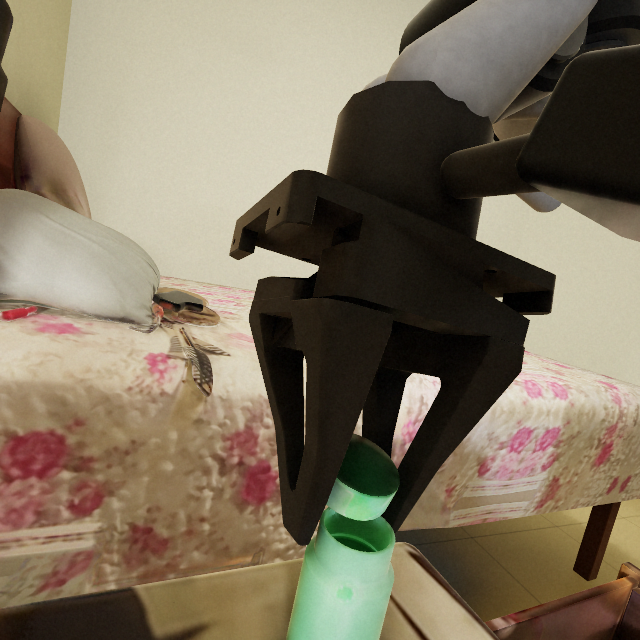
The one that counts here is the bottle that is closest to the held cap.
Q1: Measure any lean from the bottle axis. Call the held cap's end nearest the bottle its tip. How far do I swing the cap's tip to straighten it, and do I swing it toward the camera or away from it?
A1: 10°, toward the camera

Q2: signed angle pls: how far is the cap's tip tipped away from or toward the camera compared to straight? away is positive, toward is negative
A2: +10°

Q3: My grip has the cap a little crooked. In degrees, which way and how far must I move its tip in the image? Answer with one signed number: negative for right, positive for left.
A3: -13°

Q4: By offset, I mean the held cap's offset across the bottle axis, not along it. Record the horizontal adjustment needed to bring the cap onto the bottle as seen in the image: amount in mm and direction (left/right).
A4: 6 mm right

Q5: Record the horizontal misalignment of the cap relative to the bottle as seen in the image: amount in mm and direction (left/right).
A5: 6 mm left

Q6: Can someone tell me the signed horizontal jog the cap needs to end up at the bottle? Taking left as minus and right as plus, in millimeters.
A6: +6 mm

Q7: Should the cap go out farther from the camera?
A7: No
